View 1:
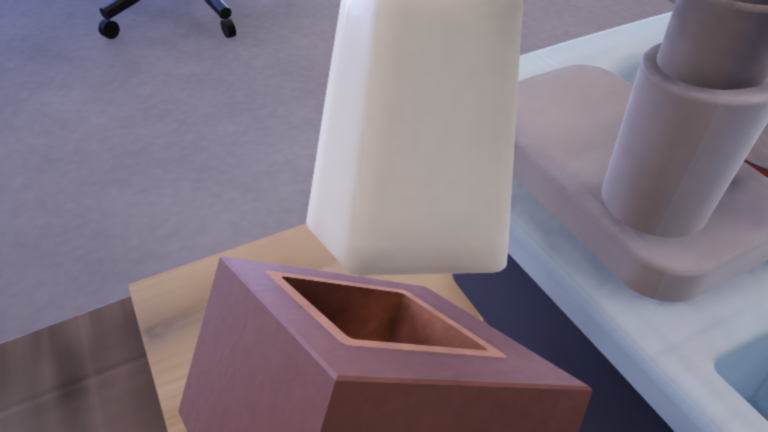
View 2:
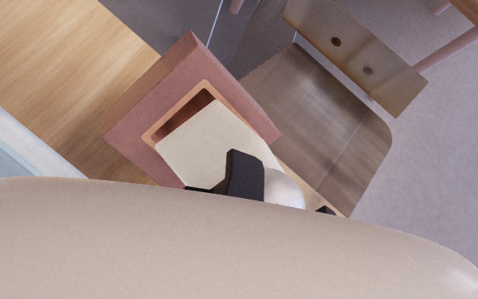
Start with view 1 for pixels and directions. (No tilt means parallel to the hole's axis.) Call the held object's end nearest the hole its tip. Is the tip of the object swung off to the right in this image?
Yes.

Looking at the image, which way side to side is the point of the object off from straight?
Right

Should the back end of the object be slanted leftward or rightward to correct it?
It should be slanted rightward.

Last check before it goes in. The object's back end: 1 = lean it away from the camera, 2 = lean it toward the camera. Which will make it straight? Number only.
1

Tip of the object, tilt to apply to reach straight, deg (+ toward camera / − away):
7°
